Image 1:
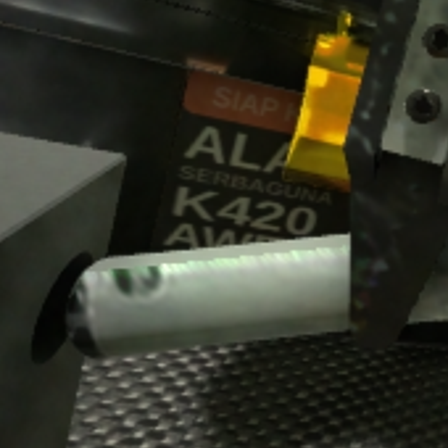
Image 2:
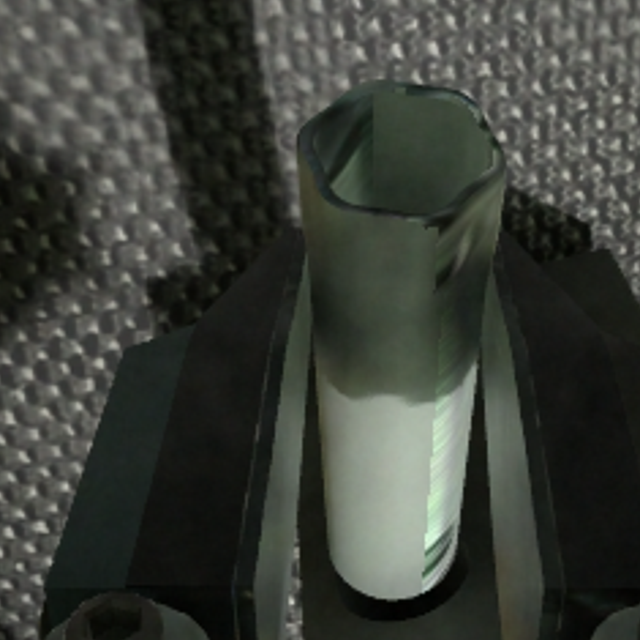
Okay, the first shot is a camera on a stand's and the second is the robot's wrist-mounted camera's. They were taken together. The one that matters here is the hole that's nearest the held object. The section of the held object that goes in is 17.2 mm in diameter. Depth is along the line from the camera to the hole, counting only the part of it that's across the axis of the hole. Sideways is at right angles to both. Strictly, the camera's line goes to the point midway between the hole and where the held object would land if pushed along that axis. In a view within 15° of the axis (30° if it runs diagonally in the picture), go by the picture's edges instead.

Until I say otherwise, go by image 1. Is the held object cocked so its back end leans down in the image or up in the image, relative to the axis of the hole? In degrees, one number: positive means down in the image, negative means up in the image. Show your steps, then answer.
Leading end at (101, 307)
50 mm back along its center line: (385, 277)
If it were straight, that would be at (385, 336)
The difference has a component of 54.9 px up in the image
At about 5.43 px/mm, that's 54.9 / 5.43 = 10.1 mm
Its back end leans asin(10.1 / 50) = 12° that way, so its leading end points down in the image
So: -12

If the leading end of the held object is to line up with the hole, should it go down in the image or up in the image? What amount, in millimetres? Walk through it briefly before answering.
Leading end at (101, 307), hole at (64, 306)
Gap along the axis ≈ 5.3 mm
Pushed straight in, it lands at (65, 303)
Its miss has a component of 2.6 px up in the image
Scale that way ≈ 6.46 px/mm
Offset = 2.6 / 6.46 = 0.4 mm
So: Down, 0.4 mm

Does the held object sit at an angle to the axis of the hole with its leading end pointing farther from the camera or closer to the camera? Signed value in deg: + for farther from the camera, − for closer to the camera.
21
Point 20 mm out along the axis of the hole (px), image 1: (193, 319)
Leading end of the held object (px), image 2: (392, 544)
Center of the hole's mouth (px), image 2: (401, 569)
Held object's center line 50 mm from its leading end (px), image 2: (397, 312)
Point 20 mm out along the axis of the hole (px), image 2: (367, 459)
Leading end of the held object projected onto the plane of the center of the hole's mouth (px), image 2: (401, 571)
